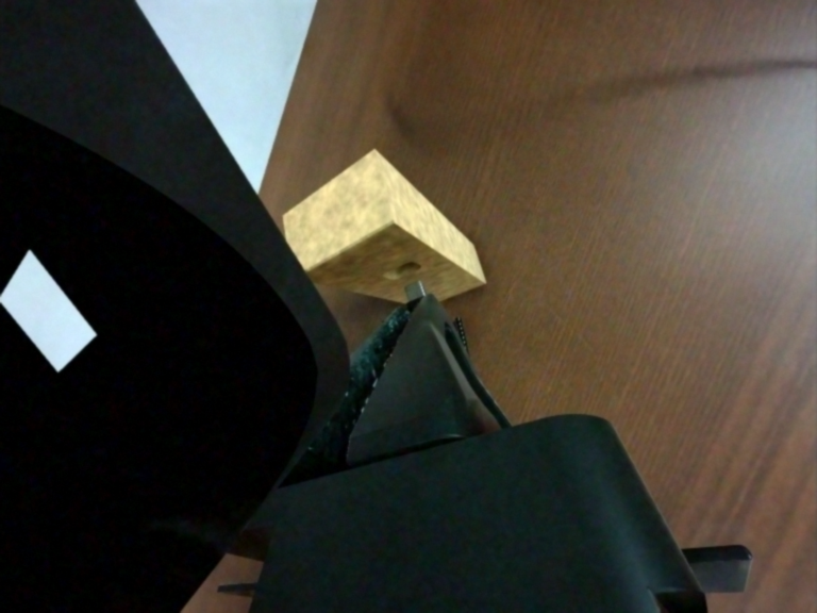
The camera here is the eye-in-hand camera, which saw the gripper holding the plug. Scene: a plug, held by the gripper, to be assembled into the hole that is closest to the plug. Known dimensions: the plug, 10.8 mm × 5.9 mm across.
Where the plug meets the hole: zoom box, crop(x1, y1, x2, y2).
crop(360, 220, 470, 330)
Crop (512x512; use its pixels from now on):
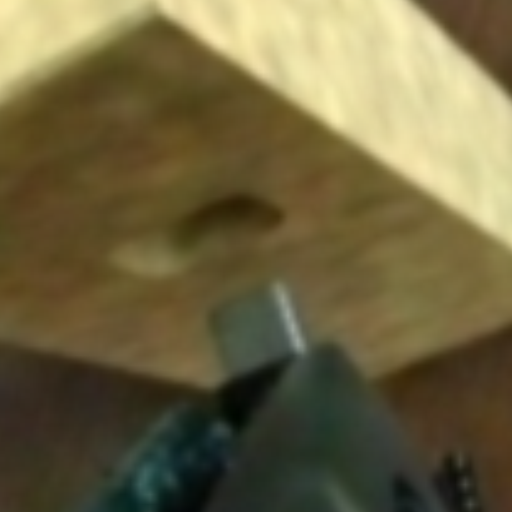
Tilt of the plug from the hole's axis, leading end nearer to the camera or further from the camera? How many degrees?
Further, 3°
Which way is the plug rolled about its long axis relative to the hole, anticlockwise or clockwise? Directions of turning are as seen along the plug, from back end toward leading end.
Clockwise
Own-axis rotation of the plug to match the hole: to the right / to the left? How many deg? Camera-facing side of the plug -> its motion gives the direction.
Left, 16°
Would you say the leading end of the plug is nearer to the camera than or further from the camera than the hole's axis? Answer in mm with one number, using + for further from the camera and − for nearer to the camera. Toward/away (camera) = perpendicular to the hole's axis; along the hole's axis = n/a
-0.5
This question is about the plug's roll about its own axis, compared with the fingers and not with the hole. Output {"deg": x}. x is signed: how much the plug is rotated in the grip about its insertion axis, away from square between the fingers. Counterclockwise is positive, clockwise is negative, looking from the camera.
{"deg": -15}
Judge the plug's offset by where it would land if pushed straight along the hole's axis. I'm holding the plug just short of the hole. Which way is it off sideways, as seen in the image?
Right.
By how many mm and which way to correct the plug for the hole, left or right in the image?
2.9 mm left
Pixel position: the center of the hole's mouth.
(197, 237)
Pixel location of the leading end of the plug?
(245, 298)
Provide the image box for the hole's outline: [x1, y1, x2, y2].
[109, 195, 283, 275]
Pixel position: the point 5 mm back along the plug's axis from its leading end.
(263, 347)
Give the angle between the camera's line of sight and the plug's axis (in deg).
69°
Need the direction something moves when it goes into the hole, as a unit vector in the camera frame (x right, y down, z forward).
[-0.24, -0.94, 0.25]
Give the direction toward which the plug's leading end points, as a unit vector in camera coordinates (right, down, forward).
[-0.32, -0.90, 0.30]
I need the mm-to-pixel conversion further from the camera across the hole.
4.0
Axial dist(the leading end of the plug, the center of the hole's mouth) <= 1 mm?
No
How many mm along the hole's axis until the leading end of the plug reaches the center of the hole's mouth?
7.2 mm
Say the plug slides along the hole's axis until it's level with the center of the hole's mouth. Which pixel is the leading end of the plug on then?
(226, 227)
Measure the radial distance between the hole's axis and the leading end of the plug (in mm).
3.0 mm
